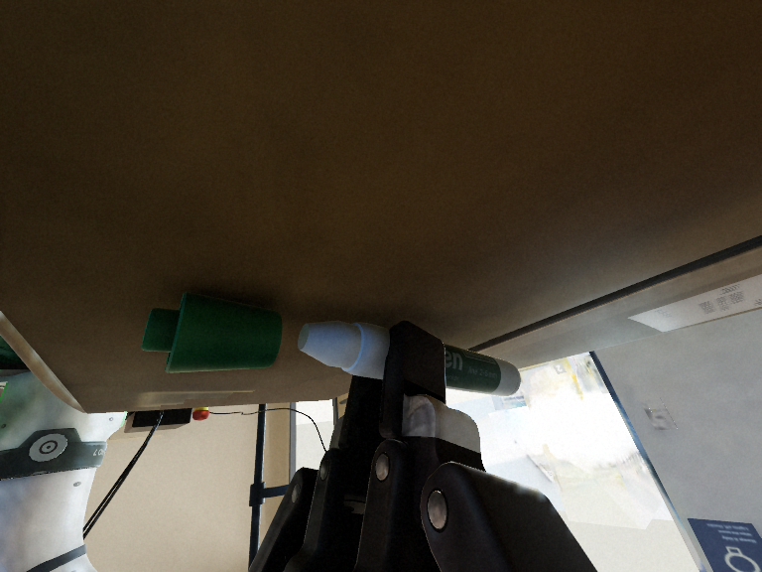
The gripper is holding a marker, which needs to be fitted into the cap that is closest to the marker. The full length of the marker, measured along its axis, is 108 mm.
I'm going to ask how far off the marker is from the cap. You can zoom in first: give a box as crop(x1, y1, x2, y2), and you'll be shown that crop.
crop(240, 230, 420, 410)
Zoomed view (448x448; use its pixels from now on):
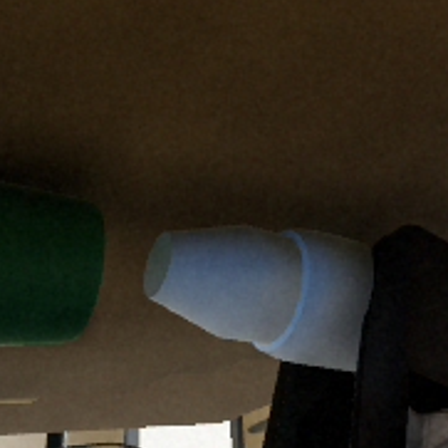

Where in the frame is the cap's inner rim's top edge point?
(90, 206)

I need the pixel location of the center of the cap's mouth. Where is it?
(79, 269)

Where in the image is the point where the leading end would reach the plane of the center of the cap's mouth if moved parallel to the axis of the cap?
(88, 257)

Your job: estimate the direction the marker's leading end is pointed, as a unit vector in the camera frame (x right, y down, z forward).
[-0.80, -0.30, -0.53]

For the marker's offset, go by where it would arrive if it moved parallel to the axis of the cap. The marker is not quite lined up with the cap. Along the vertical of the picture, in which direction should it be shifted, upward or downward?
Downward

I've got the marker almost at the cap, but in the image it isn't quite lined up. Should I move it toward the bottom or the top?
bottom

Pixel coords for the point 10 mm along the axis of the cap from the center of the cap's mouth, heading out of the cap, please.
(161, 276)

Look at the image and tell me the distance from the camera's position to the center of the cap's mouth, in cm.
8.7 cm

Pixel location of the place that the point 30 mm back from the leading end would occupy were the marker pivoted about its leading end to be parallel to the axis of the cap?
(351, 282)

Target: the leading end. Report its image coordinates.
(157, 264)

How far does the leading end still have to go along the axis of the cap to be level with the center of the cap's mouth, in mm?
8.2 mm

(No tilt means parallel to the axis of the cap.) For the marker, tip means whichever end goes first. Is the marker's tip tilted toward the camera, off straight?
No.
